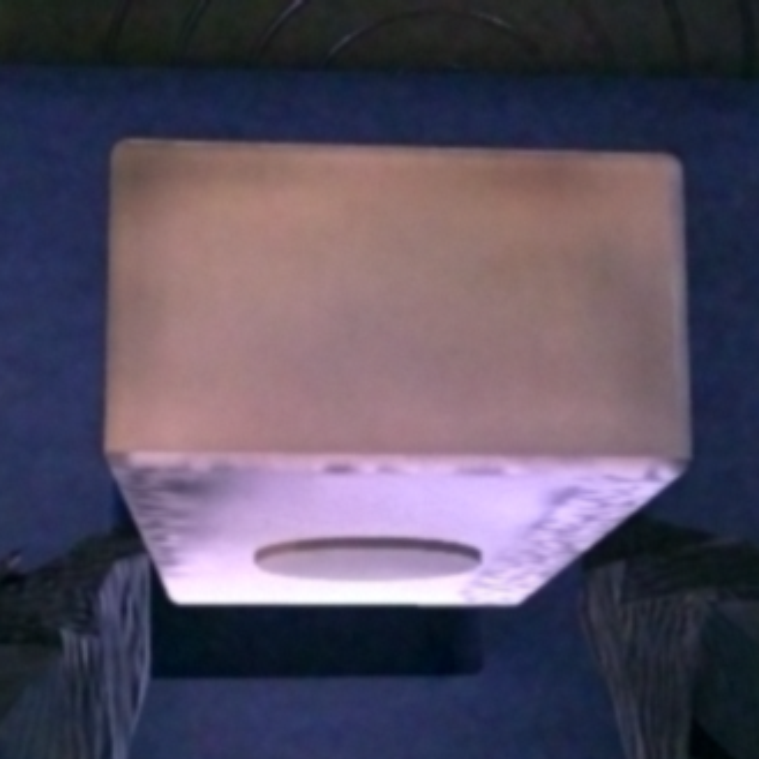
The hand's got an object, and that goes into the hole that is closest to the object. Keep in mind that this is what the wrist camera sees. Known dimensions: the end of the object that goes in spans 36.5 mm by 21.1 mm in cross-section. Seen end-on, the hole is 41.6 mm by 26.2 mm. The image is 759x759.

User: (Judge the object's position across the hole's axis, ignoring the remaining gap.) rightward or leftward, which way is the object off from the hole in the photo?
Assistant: rightward
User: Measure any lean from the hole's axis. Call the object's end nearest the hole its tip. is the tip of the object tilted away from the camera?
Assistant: yes
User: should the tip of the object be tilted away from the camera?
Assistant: no
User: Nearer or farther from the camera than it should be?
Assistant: nearer
